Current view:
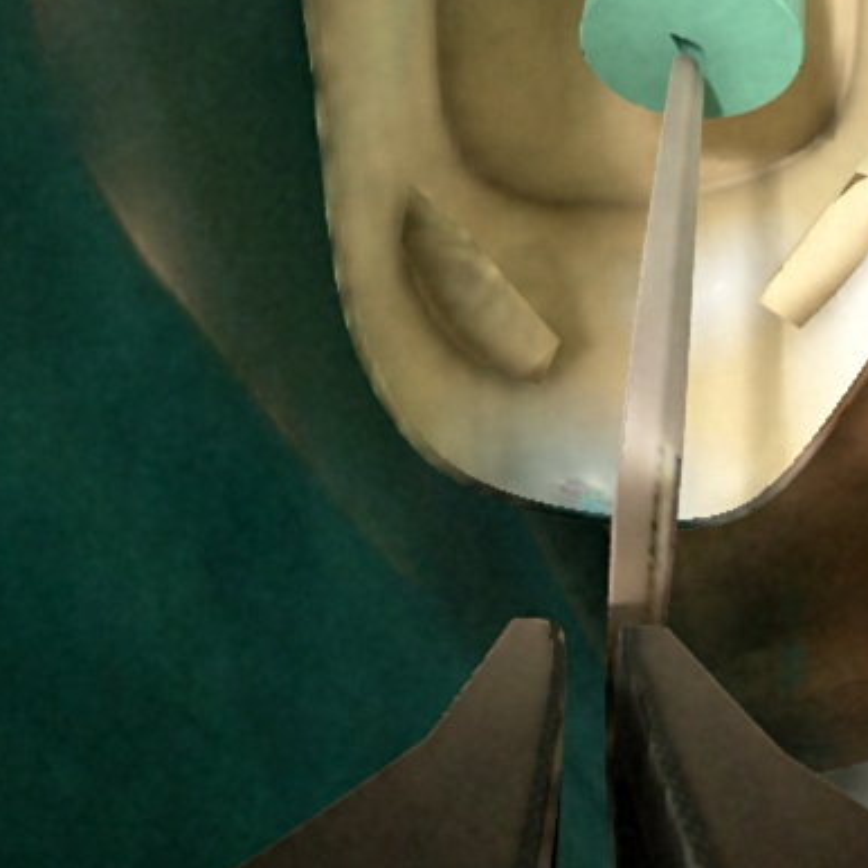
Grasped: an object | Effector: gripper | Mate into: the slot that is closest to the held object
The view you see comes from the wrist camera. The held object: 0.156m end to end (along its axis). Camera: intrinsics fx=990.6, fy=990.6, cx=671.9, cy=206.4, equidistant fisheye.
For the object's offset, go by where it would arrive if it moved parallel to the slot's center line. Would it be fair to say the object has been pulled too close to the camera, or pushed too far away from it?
pushed

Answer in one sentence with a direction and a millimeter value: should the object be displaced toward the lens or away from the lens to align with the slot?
It should be displaced 2 mm toward the lens.

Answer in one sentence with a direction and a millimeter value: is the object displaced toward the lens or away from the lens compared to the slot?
It is displaced 2 mm away from the lens.

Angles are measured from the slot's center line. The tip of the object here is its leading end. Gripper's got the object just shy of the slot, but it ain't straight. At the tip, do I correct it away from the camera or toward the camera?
Toward
